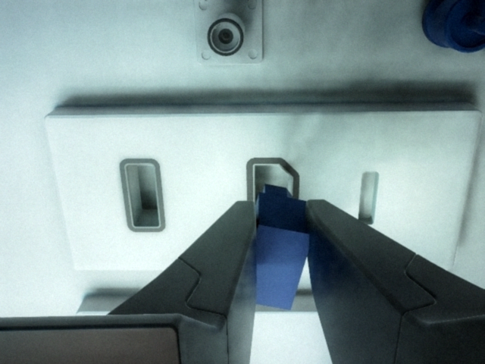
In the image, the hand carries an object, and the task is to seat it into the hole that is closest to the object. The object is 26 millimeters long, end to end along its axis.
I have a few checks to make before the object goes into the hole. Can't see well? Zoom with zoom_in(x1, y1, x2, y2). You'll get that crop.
zoom_in(190, 120, 340, 270)
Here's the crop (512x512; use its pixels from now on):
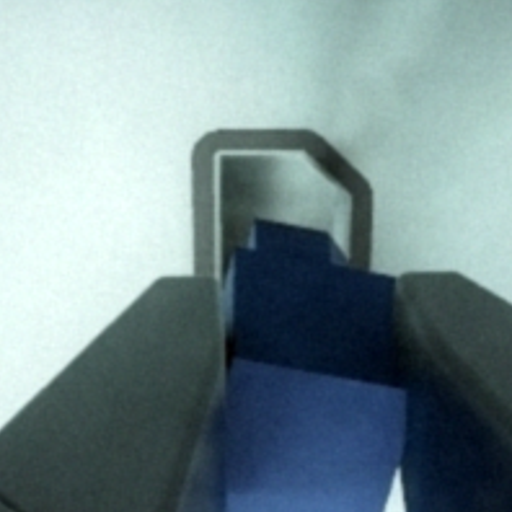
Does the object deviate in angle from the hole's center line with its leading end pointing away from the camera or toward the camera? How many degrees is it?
Toward, 1°
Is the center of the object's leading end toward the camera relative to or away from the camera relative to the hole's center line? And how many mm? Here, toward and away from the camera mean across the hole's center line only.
Away, 2.6 mm
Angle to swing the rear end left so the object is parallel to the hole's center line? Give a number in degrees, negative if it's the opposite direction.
-1
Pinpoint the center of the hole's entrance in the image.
[281, 259]
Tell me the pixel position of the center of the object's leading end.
[281, 317]
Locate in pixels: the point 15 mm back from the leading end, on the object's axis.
[286, 418]
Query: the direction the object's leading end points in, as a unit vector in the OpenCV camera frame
[0.04, -0.42, 0.91]
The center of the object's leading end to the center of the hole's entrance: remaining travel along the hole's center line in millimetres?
5.5 mm
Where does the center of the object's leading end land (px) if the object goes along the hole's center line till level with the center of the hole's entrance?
[279, 287]
